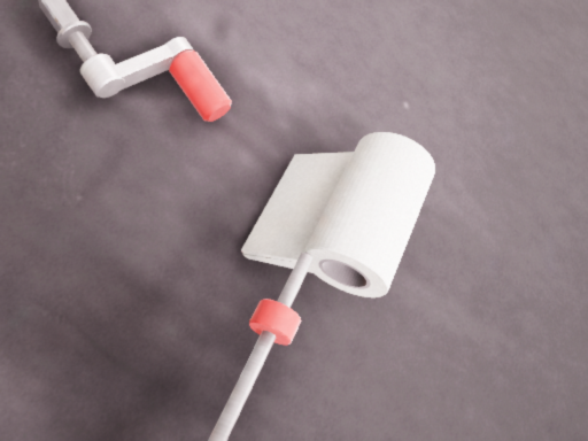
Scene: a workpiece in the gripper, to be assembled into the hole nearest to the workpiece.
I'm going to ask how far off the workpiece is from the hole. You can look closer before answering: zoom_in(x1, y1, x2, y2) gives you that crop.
zoom_in(210, 160, 440, 390)
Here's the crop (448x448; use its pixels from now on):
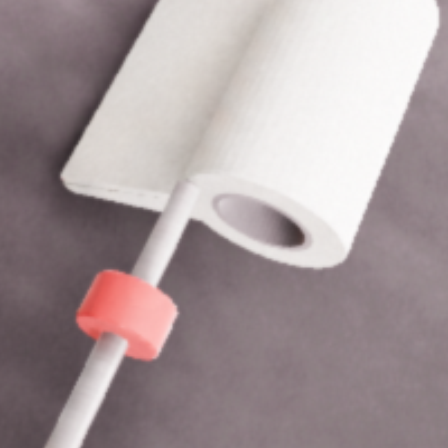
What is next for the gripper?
Tilt the workpiece's rear end 2.9 degrees farther from the camera, pivoting on its leading end. Move the workpiece 14 mm right and 8 mm farther from the camera. Then push it straight in.
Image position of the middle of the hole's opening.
(261, 222)
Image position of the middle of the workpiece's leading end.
(190, 184)
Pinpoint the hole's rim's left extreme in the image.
(219, 202)
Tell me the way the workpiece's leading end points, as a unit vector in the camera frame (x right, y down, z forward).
[0.41, -0.79, 0.46]
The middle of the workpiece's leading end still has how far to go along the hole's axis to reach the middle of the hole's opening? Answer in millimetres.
2 mm
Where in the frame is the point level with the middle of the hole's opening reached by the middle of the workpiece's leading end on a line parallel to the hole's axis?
(196, 172)
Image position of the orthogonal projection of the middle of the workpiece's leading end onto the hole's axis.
(256, 234)
